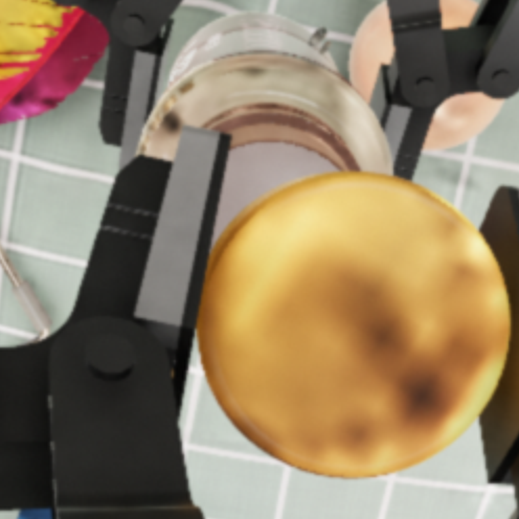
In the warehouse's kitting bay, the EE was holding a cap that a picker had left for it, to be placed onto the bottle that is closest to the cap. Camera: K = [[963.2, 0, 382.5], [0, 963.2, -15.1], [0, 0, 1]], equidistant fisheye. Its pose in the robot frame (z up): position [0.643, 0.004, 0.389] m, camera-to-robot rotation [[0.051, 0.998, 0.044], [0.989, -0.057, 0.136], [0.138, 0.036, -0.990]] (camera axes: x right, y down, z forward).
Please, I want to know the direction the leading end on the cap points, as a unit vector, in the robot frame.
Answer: [0.25, -0.05, -0.97]
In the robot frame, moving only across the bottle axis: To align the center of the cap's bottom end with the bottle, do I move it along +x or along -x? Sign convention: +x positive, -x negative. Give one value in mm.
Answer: -1.4
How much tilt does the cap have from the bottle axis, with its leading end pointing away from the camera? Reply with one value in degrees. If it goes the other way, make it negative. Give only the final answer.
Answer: 14
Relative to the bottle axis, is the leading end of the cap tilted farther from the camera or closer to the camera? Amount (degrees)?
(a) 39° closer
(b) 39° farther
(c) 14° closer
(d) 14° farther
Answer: d
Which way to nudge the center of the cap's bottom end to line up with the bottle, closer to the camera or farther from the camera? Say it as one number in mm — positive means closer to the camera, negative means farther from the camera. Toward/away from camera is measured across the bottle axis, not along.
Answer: 2.2
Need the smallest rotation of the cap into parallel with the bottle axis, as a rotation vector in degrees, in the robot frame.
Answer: [3, 15, 0]
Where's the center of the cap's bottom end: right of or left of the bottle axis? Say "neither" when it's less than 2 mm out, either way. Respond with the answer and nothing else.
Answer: right
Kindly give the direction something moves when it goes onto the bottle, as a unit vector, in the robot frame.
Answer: [0.00, 0.00, -1.00]
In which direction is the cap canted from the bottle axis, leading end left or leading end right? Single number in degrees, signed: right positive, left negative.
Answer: -4
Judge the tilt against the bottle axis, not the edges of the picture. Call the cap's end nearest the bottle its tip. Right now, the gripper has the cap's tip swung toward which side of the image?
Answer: Left
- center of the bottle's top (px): x=270, y=237
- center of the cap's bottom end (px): x=341, y=314
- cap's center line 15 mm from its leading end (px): x=357, y=328
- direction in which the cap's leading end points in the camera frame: [-0.17, 0.22, 0.96]
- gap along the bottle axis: 34.4 mm
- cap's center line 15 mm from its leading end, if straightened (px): x=353, y=358
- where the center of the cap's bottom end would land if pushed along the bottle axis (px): x=321, y=241
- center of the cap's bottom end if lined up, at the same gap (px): x=276, y=310
